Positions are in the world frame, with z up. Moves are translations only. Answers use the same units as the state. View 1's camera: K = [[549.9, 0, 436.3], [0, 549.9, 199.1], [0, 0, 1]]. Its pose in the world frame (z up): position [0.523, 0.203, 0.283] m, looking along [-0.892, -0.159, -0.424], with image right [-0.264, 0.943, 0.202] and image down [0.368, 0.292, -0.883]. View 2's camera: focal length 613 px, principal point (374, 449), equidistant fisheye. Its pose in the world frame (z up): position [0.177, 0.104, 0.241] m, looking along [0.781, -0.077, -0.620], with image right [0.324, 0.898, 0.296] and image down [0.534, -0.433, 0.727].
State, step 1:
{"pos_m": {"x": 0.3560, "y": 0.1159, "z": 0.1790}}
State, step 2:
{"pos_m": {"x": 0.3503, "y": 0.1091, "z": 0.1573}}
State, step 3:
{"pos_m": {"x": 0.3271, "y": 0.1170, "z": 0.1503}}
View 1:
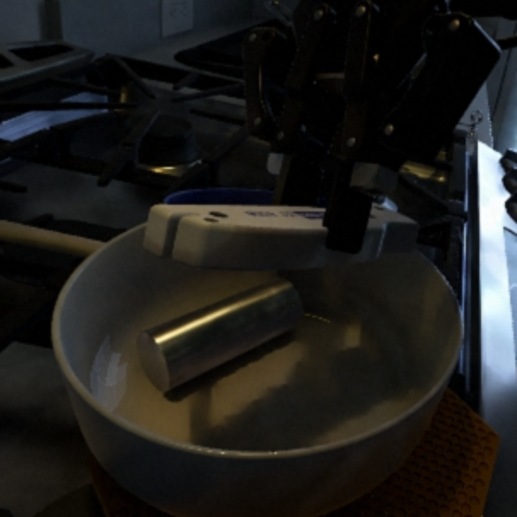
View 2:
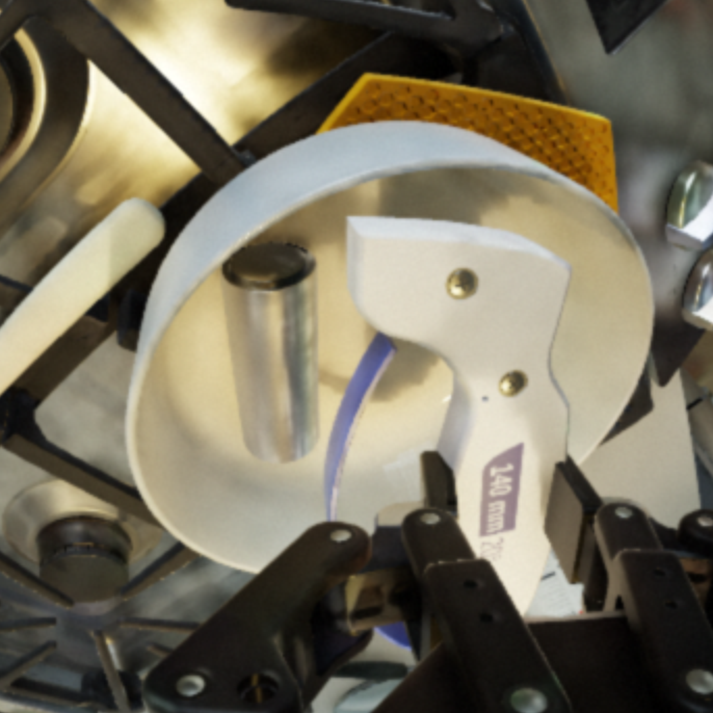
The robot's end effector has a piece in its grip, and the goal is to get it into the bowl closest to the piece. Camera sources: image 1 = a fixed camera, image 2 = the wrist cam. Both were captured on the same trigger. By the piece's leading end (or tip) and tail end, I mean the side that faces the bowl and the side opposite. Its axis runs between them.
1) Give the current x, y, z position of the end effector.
{"x": 0.3271, "y": 0.1170, "z": 0.1503}
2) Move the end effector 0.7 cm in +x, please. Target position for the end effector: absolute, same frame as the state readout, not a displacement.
{"x": 0.3341, "y": 0.1170, "z": 0.1503}
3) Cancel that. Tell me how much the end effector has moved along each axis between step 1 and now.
{"x": -0.0289, "y": 0.0011, "z": -0.0287}
